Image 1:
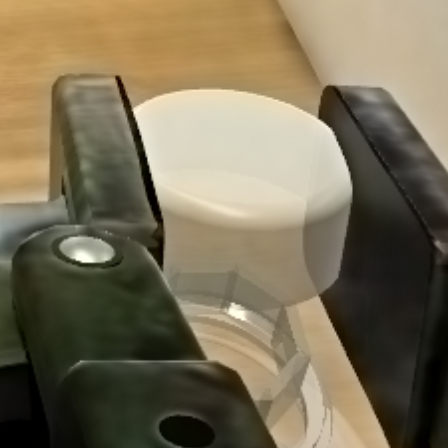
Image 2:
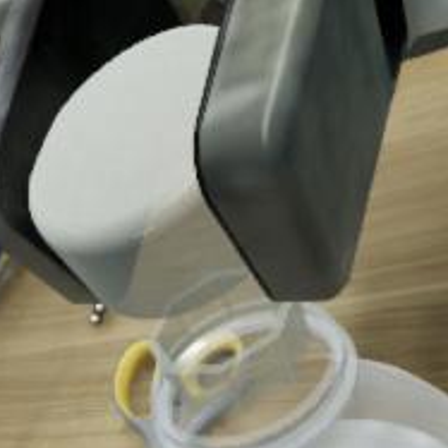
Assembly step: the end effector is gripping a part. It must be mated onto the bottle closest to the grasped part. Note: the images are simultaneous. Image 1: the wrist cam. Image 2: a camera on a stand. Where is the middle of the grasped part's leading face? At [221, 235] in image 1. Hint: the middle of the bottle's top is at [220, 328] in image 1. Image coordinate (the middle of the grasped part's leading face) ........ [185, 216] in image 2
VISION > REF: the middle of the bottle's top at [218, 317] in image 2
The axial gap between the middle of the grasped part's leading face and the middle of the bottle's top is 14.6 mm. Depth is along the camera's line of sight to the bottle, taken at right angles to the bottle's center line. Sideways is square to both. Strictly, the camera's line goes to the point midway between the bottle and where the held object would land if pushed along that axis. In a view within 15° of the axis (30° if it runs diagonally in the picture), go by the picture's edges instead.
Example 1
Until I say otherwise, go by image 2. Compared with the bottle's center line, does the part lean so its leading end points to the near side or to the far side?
Far side

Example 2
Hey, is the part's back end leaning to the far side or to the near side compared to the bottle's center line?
Near side

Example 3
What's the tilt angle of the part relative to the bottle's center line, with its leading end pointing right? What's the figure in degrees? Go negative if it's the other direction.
8

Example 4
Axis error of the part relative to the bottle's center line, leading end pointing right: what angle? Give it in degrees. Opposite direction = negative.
8
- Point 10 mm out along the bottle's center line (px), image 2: [188, 250]

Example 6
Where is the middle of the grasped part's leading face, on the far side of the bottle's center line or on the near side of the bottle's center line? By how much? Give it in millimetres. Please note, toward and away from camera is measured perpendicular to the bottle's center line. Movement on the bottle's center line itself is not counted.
Near side, 1.9 mm

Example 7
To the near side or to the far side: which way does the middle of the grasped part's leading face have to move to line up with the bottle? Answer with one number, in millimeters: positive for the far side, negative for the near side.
1.9
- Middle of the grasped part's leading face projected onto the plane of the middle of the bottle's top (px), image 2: [230, 321]
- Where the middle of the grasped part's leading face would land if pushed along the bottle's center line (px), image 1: [200, 322]
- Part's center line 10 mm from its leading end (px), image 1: [232, 155]
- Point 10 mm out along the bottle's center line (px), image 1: [234, 269]
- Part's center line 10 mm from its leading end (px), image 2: [137, 139]
